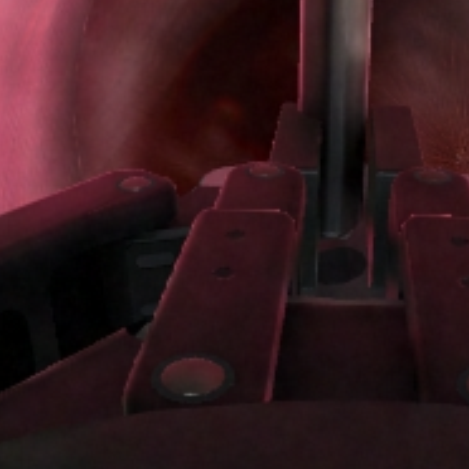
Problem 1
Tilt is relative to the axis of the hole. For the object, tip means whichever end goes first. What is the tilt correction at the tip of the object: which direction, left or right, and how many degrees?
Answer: Right, 9°
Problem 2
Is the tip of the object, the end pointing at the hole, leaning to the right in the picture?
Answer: No
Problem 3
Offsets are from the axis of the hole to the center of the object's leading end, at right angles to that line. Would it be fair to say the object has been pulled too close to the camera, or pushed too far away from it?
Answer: pulled
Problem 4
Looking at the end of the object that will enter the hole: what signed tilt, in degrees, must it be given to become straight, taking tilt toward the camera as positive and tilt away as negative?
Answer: -9°
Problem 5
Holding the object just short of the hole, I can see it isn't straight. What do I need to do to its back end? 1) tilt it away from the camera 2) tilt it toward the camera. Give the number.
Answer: 2
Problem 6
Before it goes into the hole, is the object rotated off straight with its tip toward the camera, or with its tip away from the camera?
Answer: It's rotated with its tip toward the camera.
